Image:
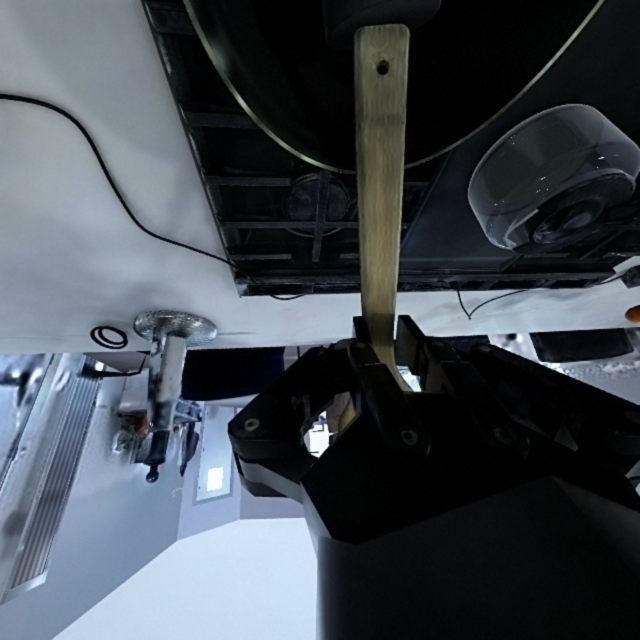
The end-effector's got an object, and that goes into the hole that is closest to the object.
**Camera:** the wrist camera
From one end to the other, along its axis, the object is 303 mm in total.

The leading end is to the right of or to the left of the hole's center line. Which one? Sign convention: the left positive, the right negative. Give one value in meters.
-0.0003
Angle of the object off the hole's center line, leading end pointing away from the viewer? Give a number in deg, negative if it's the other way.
+21.3
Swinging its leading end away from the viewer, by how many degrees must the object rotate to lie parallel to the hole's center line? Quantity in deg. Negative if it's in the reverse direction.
-21.3
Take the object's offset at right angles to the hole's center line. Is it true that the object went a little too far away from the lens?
No
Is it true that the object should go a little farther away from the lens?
Yes
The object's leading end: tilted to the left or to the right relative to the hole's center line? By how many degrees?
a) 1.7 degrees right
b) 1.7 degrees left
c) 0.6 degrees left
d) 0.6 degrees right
a
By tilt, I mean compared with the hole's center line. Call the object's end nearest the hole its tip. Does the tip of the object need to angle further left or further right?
Further left
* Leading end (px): [380, 28]
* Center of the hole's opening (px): [380, 27]
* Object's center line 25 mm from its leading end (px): [381, 85]
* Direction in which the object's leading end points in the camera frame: [-0.06, -0.98, -0.21]
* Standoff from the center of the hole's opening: 0.0034 m
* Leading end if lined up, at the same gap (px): [380, 36]
